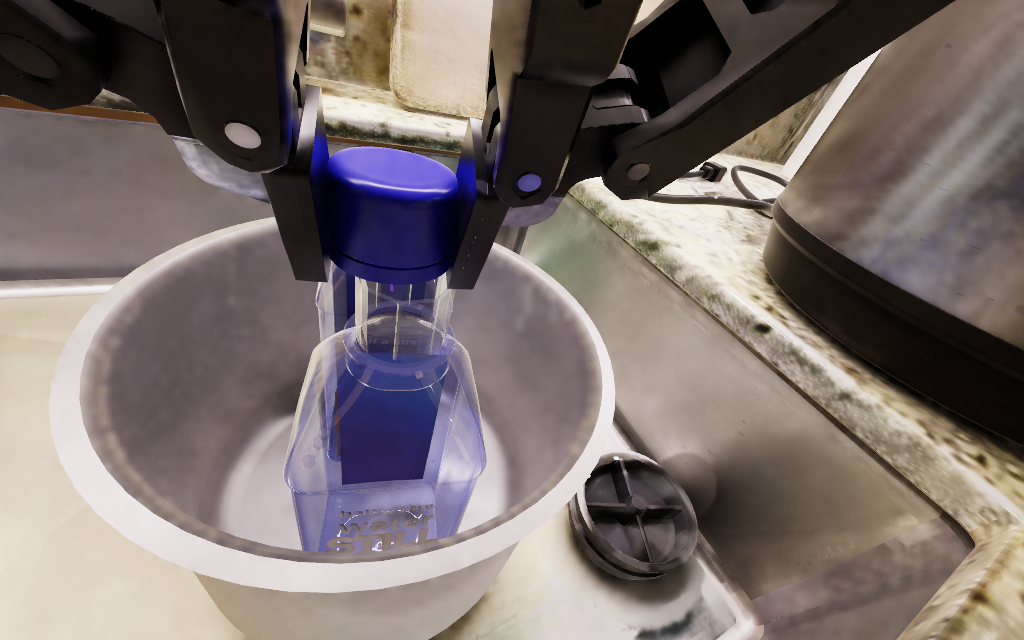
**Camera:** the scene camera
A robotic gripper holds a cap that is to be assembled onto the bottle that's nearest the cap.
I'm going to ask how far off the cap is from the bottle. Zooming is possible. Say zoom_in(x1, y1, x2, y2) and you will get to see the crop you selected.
zoom_in(270, 110, 530, 370)
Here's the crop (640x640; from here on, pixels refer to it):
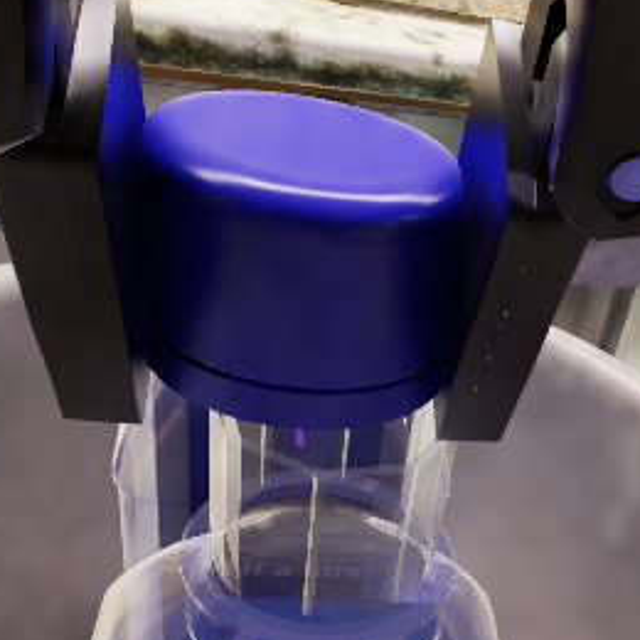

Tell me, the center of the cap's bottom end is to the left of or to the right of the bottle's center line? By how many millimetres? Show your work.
Lower end at (301, 346), bottle at (338, 405)
Gap along the axis ≈ 3.5 mm
Pushed straight on, it lands at (299, 374)
Its miss has a component of 41.3 px to the left
Scale that way ≈ 9.59 px/mm
Offset = 41.3 / 9.59 = 4.3 mm
Final answer: left, 4.3 mm

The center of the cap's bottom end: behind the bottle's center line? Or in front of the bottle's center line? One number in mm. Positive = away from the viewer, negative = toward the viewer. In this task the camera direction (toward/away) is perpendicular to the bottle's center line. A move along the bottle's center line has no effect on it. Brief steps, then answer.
Lower end at (301, 346), bottle at (338, 405)
Gap along the axis ≈ 3.5 mm
Pushed straight on, it lands at (299, 374)
Its miss has a component of 26.6 px away from the viewer
Scale that way ≈ 5.02 px/mm
Offset = 26.6 / 5.02 = 5.3 mm
Final answer: 5.3
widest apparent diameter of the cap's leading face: 308 px
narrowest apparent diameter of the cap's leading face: 148 px
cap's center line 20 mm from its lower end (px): (312, 163)
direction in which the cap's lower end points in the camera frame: [-0.23, 0.77, 0.59]
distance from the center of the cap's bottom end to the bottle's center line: 6.8 mm
